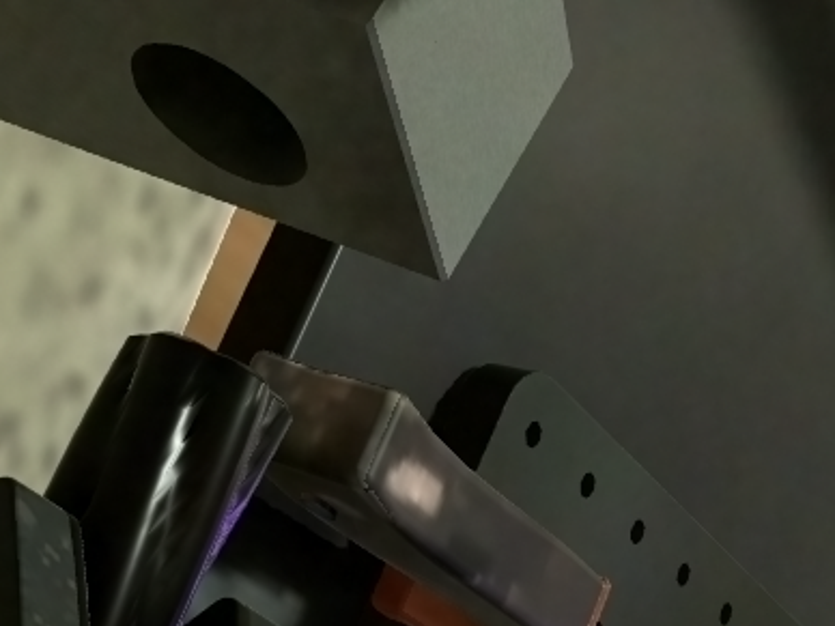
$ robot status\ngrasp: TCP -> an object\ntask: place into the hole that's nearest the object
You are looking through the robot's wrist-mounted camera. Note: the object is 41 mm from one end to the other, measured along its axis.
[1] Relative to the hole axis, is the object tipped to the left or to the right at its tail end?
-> Right
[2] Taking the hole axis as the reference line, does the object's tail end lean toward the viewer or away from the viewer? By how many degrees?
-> Away, 3°
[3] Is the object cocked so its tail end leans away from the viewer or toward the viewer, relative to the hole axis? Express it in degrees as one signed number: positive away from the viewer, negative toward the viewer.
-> +3
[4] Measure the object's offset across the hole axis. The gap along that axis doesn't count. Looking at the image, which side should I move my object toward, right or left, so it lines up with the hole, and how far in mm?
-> Left, 11.4 mm
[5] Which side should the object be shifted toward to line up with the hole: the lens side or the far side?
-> the lens side
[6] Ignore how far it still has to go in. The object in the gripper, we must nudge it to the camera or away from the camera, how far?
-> To the camera, 1.9 mm.
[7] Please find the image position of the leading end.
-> [214, 370]
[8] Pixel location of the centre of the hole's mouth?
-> [218, 117]
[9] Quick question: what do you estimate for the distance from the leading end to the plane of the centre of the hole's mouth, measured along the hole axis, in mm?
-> 19.2 mm
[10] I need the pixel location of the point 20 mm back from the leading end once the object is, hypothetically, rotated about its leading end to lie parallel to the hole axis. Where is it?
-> [90, 568]
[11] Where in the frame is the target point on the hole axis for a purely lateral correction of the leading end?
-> [103, 290]
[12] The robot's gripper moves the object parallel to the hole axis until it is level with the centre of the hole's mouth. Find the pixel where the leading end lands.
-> [323, 196]
